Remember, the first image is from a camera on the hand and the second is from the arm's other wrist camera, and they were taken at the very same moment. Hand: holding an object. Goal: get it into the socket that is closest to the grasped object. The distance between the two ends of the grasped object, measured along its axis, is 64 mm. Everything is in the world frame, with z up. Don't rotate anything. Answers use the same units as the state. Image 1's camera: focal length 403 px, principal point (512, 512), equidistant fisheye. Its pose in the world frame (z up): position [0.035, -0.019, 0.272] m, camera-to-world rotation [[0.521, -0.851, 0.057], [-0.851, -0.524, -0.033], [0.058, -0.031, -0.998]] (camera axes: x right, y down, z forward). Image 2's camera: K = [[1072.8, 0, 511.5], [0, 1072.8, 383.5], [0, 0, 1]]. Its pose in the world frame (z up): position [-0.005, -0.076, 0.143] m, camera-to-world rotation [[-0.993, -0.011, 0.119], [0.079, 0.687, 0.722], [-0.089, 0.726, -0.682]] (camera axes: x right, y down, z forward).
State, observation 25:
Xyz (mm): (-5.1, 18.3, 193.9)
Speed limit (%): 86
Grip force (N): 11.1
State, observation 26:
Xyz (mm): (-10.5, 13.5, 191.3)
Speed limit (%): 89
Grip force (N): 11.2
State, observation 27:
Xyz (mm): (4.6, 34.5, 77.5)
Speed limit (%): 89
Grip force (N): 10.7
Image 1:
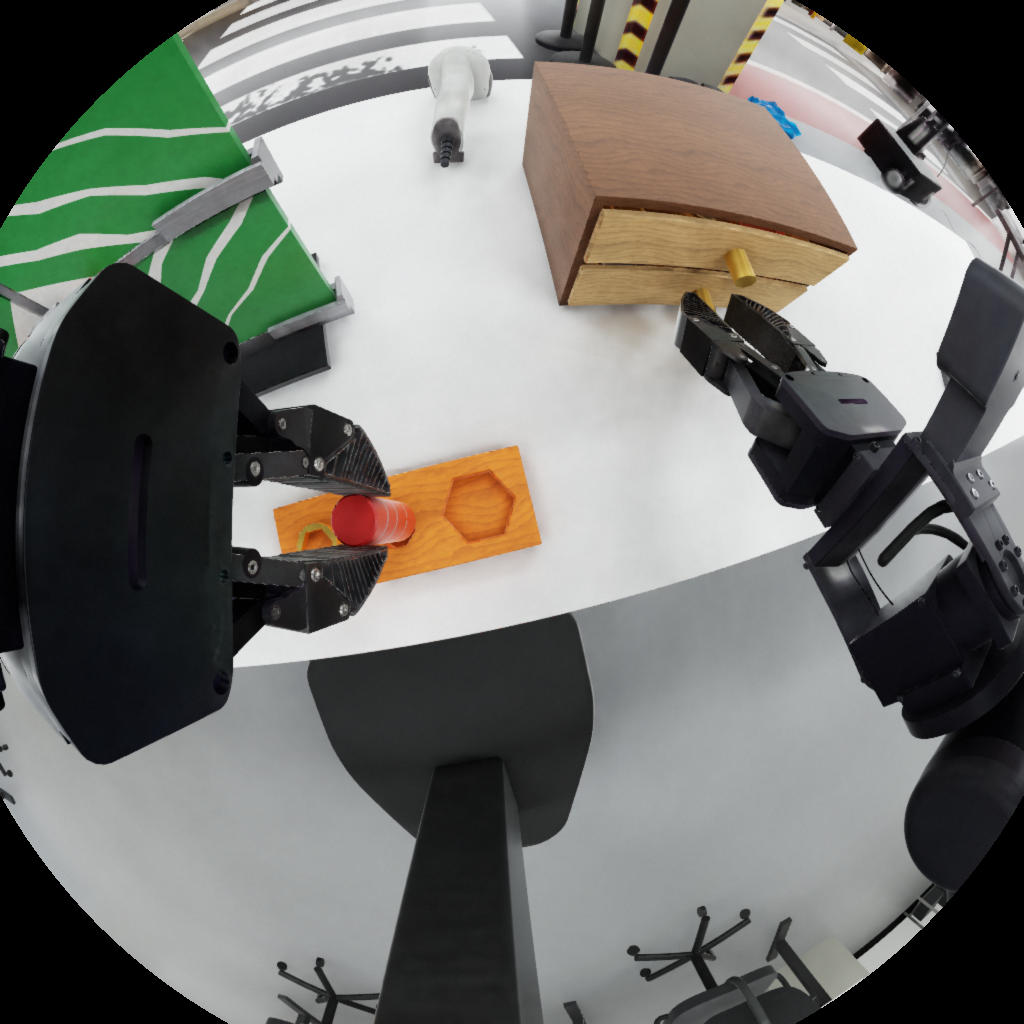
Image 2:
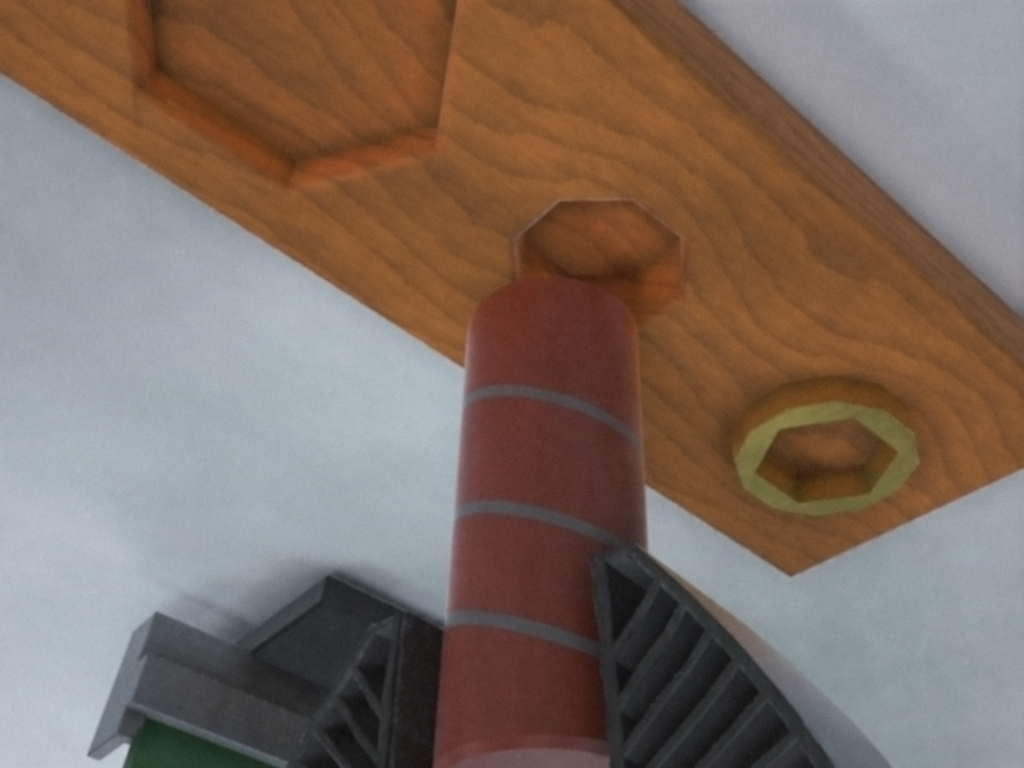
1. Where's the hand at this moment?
(4.6, 34.5, 77.5)

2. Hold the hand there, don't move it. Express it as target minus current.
(0.0, 0.0, 0.0)

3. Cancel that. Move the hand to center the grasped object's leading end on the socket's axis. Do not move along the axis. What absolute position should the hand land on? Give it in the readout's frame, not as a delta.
(-1.4, 37.5, 77.5)
